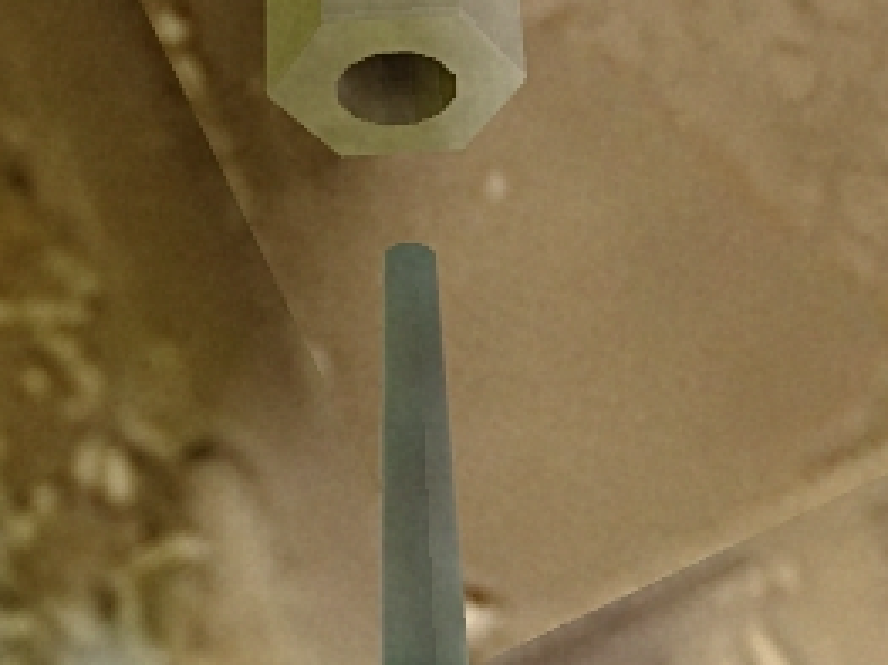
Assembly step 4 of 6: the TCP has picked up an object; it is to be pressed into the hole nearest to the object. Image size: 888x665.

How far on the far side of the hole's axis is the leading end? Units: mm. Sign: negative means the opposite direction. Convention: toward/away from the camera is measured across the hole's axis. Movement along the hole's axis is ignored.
+2.0
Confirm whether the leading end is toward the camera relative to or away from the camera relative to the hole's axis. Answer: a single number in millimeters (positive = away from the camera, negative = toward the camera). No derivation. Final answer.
+2.0
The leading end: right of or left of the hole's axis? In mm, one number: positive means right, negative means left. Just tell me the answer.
+0.3
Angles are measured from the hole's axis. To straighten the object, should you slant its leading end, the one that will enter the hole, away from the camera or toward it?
toward
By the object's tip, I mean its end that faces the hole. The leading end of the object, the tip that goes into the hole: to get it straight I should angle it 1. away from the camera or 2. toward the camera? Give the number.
2
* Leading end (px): (408, 257)
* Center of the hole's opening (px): (396, 89)
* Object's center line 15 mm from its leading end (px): (417, 468)
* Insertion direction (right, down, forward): [-0.05, -0.87, 0.49]
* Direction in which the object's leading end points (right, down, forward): [-0.05, -0.85, 0.52]
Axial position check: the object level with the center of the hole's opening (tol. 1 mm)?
No
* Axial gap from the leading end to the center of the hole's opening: 11.9 mm
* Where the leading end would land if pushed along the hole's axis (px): (401, 107)
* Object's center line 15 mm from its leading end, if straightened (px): (419, 472)
